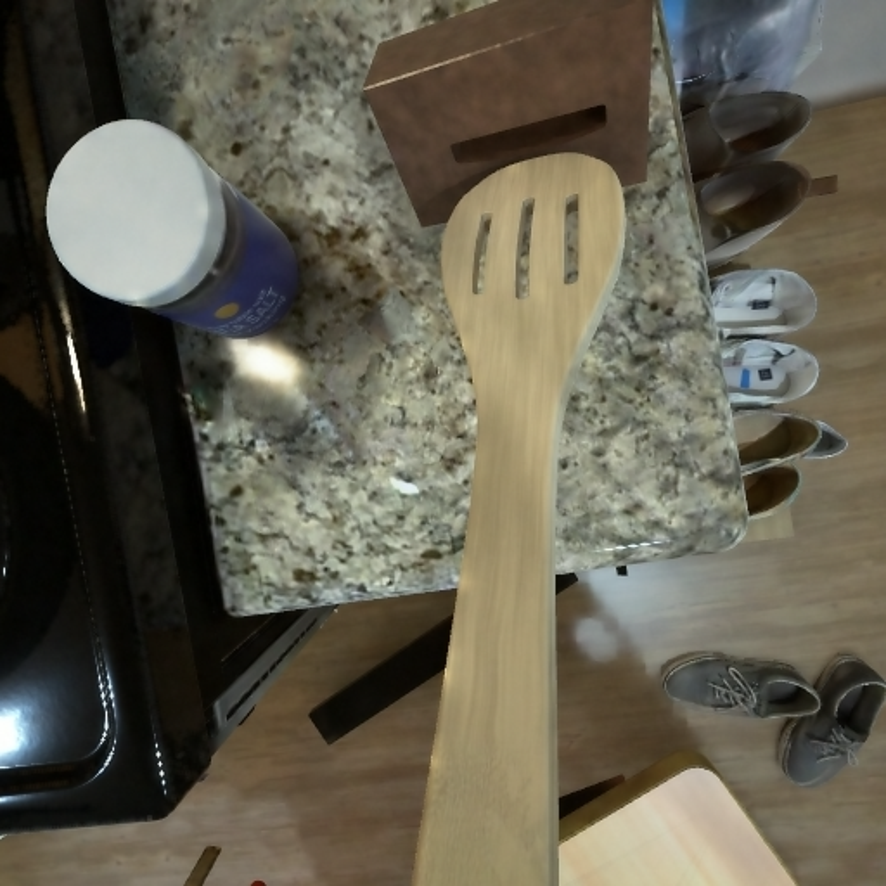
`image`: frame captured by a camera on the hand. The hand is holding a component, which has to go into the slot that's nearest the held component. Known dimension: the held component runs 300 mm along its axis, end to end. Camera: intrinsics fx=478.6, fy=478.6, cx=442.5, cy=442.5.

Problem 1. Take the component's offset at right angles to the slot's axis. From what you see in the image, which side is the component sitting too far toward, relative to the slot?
The right
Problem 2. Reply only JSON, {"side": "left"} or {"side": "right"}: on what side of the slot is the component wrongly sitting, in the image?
{"side": "right"}
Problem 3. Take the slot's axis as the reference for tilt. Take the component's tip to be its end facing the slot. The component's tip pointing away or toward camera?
away
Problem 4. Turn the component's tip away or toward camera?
toward
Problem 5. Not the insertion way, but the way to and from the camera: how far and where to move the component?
4.5 mm closer to the camera
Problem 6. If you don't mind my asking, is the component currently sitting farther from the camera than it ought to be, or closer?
farther
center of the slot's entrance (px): [526, 139]
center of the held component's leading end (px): [536, 164]
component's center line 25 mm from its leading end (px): [533, 204]
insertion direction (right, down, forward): [0.13, -0.89, 0.44]
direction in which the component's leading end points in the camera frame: [0.14, -0.85, 0.51]
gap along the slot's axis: 7.4 mm
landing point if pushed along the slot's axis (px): [536, 151]
